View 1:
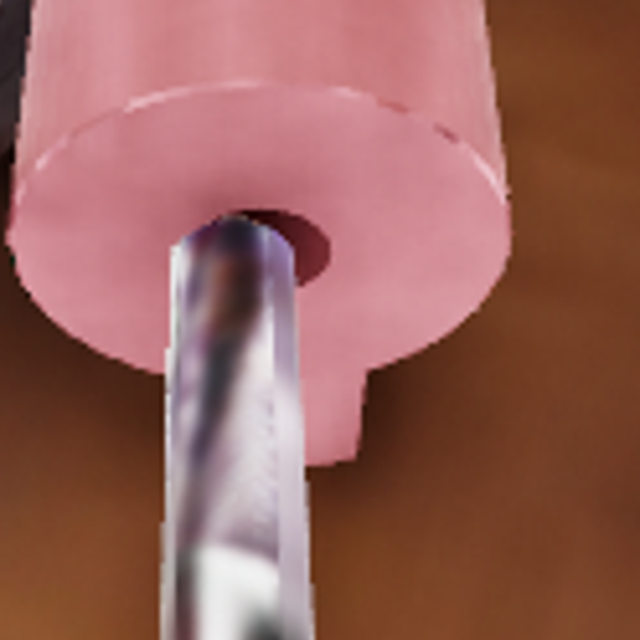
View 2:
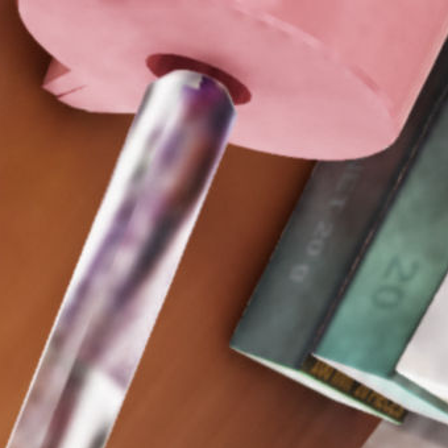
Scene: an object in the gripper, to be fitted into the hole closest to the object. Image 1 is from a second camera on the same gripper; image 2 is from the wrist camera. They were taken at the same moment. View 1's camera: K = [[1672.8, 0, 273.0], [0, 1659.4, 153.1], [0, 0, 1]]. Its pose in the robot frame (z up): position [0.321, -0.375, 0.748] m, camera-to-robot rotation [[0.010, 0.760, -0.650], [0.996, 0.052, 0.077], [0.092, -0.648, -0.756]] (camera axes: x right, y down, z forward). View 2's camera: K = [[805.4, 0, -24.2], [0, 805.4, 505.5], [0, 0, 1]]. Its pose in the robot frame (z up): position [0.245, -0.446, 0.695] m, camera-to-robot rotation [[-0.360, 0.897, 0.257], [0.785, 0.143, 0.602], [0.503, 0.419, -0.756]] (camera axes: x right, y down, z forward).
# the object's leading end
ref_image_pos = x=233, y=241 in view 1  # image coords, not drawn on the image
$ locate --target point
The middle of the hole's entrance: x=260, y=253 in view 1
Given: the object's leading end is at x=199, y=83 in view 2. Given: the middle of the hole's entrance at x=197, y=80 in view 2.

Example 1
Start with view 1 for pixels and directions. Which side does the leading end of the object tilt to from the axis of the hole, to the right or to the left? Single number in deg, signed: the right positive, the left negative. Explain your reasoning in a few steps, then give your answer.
Leading end at x=233, y=241
30 mm back along its center line: x=235, y=484
If it were straight, that would be at x=231, y=486
The difference has a component of 4.1 px to the right
At about 10.4 px/mm, that's 4.1 / 10.4 = 0.4 mm
Its back end leans asin(0.4 / 30) = 1° that way, so its leading end points to the left
So: -1

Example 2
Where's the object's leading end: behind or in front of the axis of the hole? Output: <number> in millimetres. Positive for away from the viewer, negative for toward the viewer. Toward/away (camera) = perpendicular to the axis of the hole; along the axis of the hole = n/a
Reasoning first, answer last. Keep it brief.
View 1: leading end at x=233, y=241, hole at x=260, y=253
View 2: leading end at x=199, y=83, hole at x=197, y=80
Let g be the gap along the axis, d the offset away from view 1's camera, and s the offset to the right in view 1
s ≈ -3.0 mm
In view 1 it looks -1.3 mm out along the axis: 0.8 g + 0.6 d + 0.01 s = -1.3
In view 2 it looks 0.3 mm across the axis (right is positive): -0.6 d + 0.8 s = 0.3
Solving: g = 1.8 mm, d = -4.5 mm
So: -4.5

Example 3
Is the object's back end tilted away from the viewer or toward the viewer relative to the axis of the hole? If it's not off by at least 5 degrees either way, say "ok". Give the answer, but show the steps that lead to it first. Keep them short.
Leading end at x=233, y=241
30 mm back along its center line: x=235, y=484
If it were straight, that would be at x=231, y=486
The difference has a component of 2.7 px toward the viewer
At about 5.13 px/mm, that's 2.7 / 5.13 = 0.5 mm
Its back end leans asin(0.5 / 30) = 1° that way, so its leading end points away from the viewer
So: ok
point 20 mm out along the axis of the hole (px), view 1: x=261, y=407
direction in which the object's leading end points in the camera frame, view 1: [-0.02, -0.75, 0.66]
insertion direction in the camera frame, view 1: [-0.01, -0.76, 0.65]
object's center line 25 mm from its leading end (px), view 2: x=127, y=265
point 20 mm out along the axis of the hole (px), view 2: x=139, y=220
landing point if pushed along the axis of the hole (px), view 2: x=205, y=69
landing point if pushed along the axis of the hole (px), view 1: x=233, y=228

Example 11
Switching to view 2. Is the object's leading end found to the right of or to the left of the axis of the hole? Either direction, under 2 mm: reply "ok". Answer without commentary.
ok
